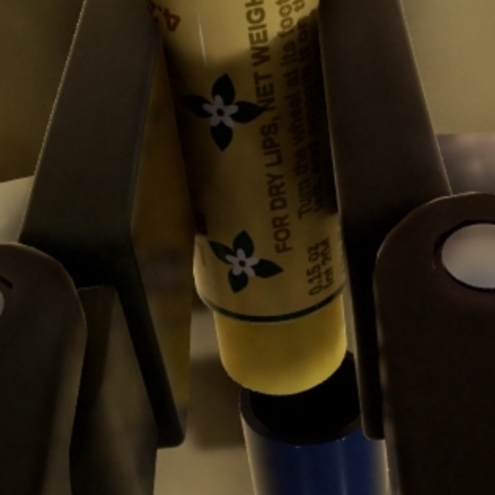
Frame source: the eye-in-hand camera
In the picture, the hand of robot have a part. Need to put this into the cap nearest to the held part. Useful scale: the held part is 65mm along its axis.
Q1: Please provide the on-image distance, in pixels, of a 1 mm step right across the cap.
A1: 9.0
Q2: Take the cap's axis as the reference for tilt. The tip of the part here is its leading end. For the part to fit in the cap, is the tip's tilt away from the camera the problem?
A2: Yes
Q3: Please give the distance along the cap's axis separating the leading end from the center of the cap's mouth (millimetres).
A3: 6.6 mm
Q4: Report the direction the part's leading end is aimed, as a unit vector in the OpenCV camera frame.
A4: [0.11, 0.90, 0.43]
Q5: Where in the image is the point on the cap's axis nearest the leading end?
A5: (303, 344)
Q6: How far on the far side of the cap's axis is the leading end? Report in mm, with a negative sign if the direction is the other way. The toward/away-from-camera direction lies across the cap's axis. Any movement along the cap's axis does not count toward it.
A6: -1.6
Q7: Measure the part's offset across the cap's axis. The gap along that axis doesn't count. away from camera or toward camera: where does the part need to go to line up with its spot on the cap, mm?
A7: away from camera, 1.6 mm
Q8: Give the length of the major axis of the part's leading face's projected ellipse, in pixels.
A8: 125 px
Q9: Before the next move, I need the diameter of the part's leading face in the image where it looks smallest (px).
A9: 90 px
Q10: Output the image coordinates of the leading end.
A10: (284, 356)
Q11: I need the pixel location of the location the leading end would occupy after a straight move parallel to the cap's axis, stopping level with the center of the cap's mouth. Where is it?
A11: (291, 404)
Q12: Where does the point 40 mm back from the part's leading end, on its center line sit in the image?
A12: (241, 18)
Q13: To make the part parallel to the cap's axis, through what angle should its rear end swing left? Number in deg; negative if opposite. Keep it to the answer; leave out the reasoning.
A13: 0.5
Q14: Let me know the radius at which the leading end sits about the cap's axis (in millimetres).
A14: 2.7 mm
